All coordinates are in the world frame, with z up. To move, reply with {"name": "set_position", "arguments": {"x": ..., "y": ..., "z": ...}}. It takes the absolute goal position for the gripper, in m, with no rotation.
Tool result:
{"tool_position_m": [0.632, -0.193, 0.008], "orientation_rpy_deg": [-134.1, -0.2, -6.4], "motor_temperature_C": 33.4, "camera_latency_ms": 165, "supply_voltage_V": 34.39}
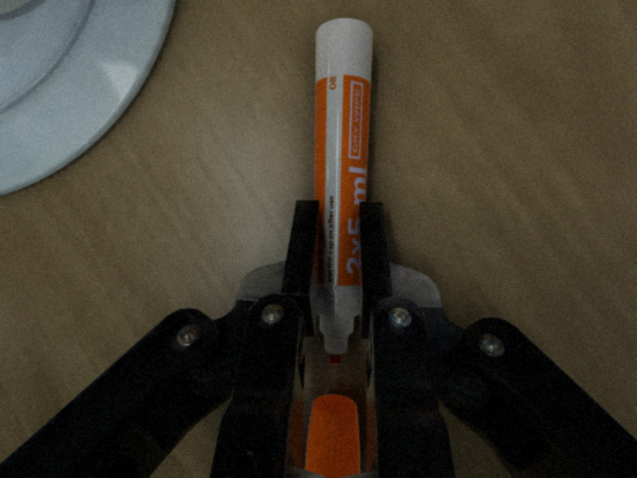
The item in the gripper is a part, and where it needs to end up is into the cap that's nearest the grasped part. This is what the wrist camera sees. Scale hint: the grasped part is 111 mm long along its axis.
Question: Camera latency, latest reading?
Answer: 165 ms
